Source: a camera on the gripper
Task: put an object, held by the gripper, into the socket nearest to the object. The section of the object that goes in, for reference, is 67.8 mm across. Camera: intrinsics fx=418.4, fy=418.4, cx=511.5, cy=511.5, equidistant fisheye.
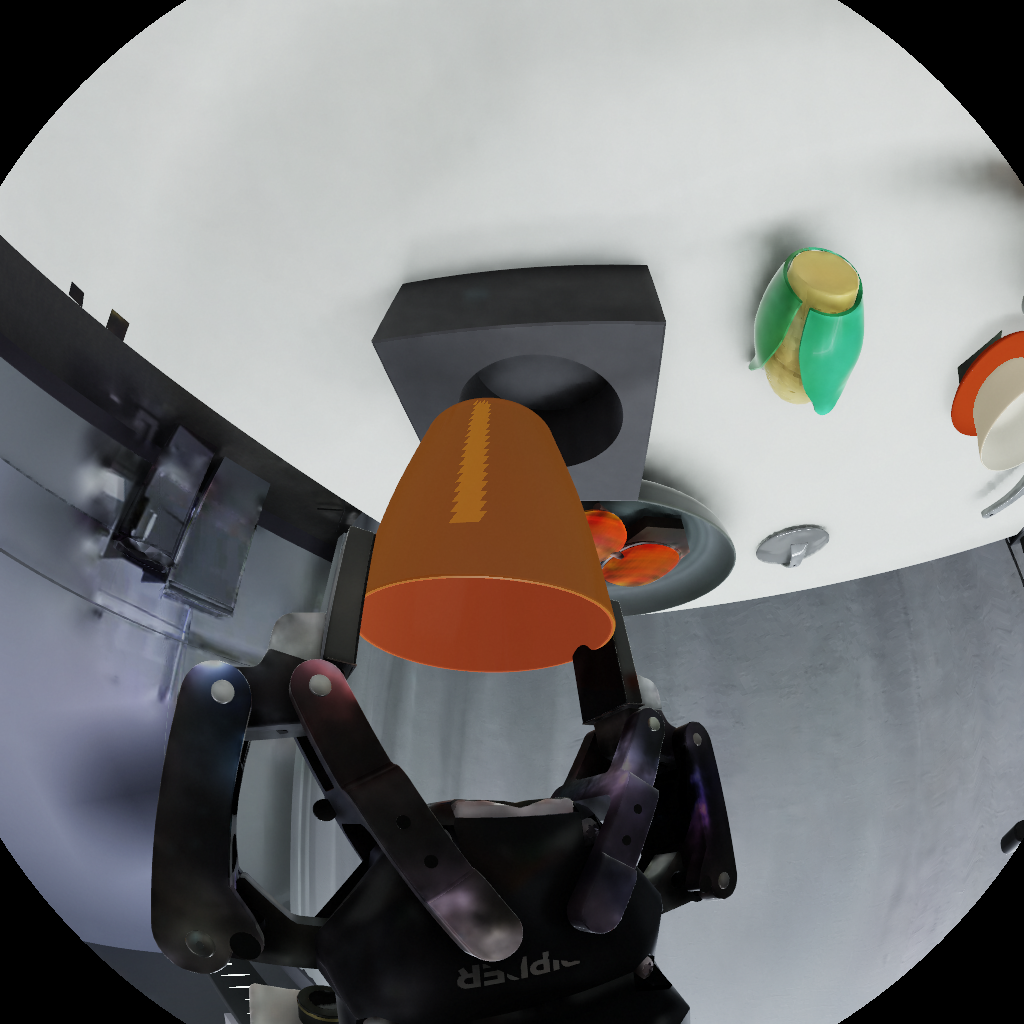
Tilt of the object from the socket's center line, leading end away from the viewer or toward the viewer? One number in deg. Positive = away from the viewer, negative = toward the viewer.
8

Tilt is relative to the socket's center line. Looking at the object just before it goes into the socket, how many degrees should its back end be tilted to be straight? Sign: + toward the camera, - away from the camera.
-8°

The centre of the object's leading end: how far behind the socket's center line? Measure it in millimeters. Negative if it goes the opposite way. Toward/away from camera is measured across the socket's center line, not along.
4.1

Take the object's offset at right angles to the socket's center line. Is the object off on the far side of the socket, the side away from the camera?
Yes

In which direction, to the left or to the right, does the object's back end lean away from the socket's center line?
Right

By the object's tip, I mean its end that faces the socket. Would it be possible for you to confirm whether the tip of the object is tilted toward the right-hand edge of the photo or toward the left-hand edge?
It is tilted toward the left-hand edge.

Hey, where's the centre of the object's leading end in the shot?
(489, 446)

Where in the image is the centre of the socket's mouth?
(539, 419)

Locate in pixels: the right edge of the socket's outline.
(620, 431)

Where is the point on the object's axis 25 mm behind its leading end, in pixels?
(487, 494)

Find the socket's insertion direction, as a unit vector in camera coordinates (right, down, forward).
[0.09, -0.87, 0.49]

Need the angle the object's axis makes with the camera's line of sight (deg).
44

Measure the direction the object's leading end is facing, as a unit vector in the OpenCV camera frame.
[0.00, -0.80, 0.60]

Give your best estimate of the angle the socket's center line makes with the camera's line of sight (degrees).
48

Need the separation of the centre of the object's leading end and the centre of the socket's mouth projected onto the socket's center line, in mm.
13.9

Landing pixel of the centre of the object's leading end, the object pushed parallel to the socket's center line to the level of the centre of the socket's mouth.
(493, 421)

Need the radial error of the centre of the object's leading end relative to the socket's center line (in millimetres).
19.4
